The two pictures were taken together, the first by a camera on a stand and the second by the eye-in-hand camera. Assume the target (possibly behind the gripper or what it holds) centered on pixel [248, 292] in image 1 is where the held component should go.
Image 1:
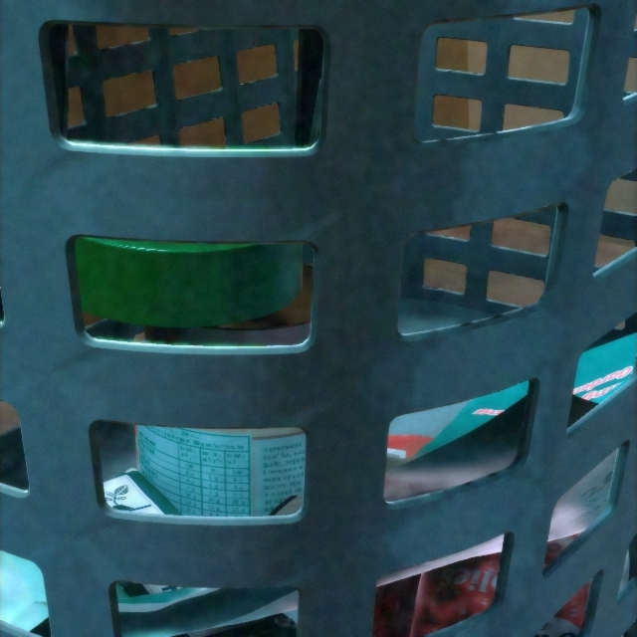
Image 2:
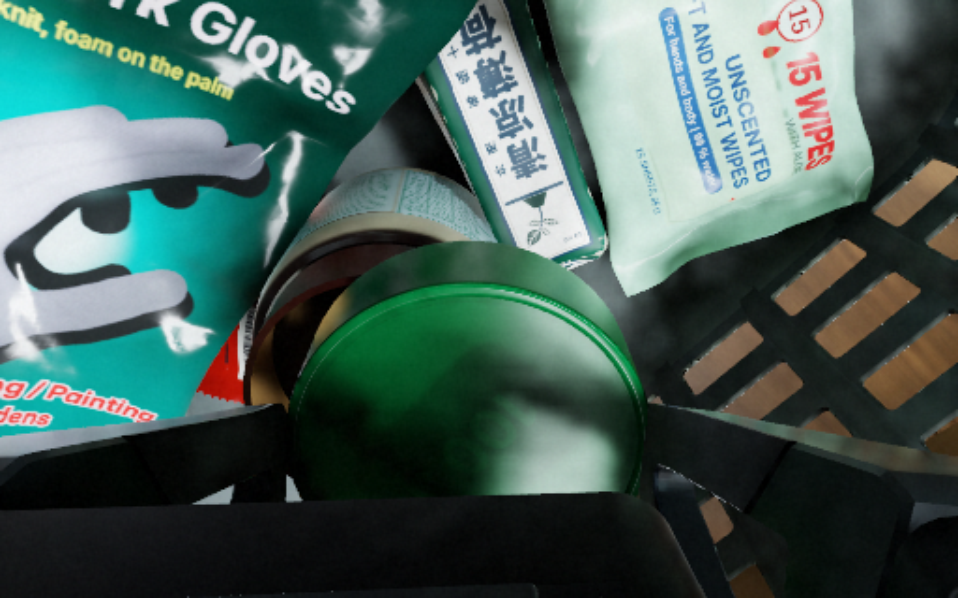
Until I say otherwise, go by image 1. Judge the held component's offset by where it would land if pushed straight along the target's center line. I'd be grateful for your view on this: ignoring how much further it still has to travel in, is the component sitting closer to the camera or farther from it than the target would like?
closer
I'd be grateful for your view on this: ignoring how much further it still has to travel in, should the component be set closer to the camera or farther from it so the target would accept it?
farther
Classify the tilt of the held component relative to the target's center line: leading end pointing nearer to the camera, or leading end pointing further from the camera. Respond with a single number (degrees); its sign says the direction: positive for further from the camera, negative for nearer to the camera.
+0.7
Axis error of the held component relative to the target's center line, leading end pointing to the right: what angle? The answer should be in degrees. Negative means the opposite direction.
-1.7
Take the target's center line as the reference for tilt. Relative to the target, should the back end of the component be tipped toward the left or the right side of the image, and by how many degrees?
Toward the left side, 1.7 degrees
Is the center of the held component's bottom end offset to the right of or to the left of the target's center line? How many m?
0.0186 m left
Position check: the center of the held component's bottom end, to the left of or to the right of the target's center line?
left
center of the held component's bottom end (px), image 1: (181, 282)
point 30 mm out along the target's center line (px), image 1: (246, 189)
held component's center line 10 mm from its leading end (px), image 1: (181, 248)
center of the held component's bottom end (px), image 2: (469, 394)
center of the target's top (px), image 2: (381, 400)
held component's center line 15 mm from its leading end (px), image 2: (469, 435)
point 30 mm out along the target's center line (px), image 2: (366, 492)
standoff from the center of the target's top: 0.0055 m
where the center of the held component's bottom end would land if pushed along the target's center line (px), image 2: (468, 380)
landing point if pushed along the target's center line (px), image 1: (181, 300)
